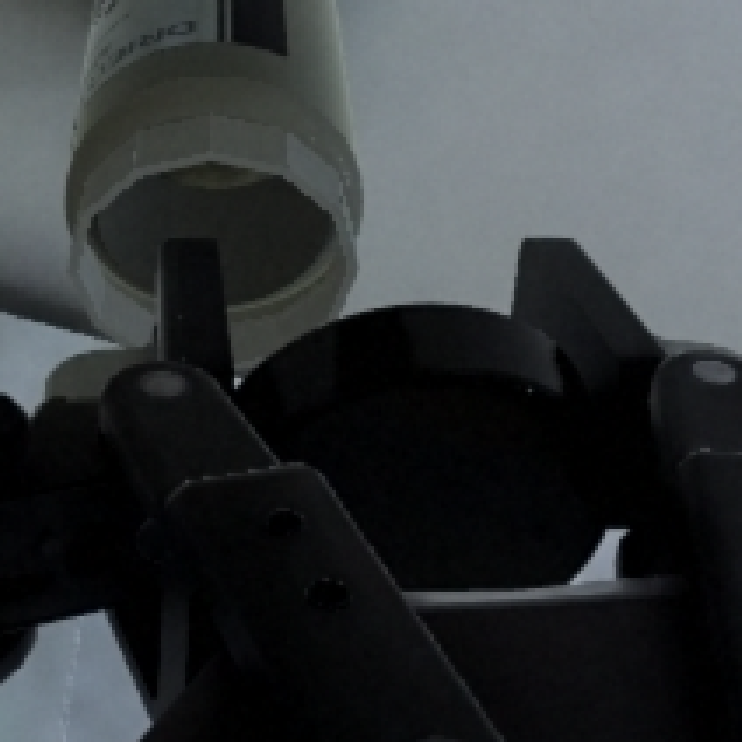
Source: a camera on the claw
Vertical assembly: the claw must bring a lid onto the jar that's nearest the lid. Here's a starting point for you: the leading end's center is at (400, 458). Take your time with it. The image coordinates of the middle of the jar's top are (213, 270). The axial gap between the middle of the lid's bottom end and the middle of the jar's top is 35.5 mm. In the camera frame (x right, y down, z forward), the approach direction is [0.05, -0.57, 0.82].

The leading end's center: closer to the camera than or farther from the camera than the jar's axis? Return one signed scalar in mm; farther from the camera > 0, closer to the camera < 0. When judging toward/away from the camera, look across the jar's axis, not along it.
-0.6
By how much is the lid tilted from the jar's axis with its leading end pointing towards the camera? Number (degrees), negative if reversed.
-4
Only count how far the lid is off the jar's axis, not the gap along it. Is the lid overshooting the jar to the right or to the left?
right
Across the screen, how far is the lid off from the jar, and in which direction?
21.6 mm to the right
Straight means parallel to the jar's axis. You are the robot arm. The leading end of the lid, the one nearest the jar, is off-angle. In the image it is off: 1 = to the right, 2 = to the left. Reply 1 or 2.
2
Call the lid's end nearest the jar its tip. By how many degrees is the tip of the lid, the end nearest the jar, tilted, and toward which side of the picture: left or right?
4° to the left
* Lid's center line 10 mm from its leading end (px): (414, 521)
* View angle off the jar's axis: 41°
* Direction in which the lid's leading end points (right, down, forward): [-0.01, -0.50, 0.87]
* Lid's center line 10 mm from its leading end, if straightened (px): (408, 526)
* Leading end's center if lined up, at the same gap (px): (210, 473)
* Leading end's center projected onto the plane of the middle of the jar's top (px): (375, 256)
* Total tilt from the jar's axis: 6°
